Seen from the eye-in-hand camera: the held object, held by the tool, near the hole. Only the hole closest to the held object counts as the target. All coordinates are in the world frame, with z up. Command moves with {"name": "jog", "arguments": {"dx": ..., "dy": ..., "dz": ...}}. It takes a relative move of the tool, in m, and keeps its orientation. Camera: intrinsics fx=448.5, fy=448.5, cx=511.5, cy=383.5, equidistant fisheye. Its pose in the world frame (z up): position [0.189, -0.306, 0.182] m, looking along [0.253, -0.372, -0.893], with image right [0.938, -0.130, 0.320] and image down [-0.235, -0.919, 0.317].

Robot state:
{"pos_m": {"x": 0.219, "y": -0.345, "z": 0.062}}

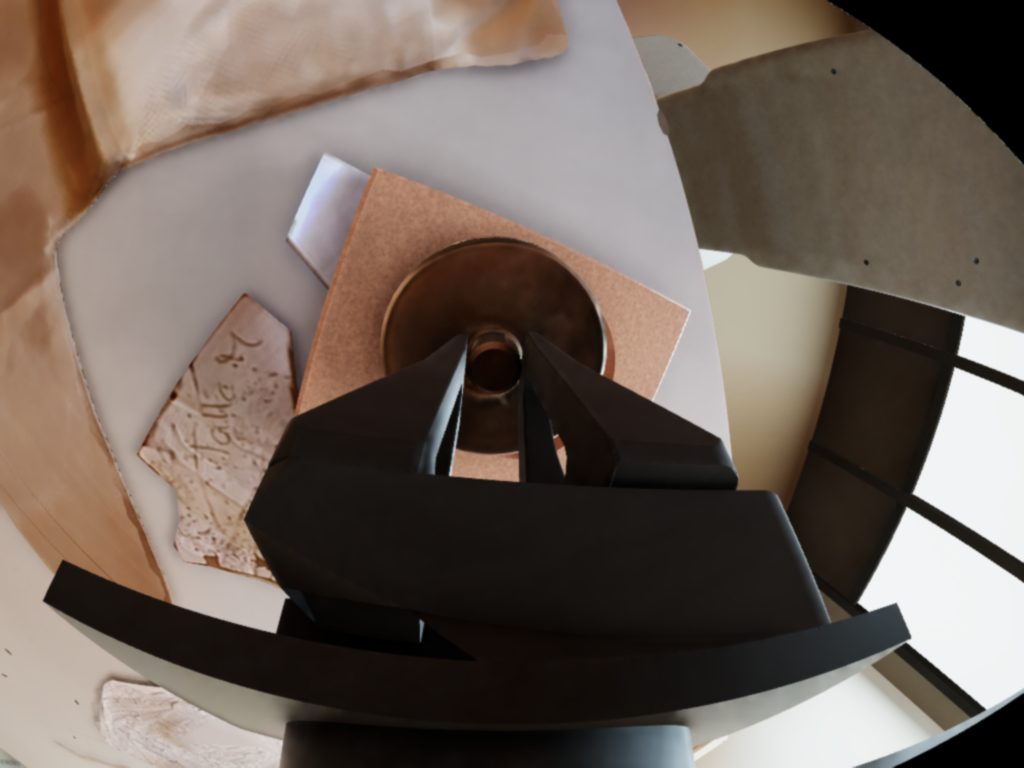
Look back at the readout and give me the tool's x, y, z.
{"x": 0.219, "y": -0.345, "z": 0.062}

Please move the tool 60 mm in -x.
{"name": "jog", "arguments": {"dx": -0.060, "dy": 0.000, "dz": 0.000}}

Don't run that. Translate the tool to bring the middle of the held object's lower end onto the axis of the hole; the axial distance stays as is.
{"name": "jog", "arguments": {"dx": 0.017, "dy": -0.019, "dz": 0.000}}
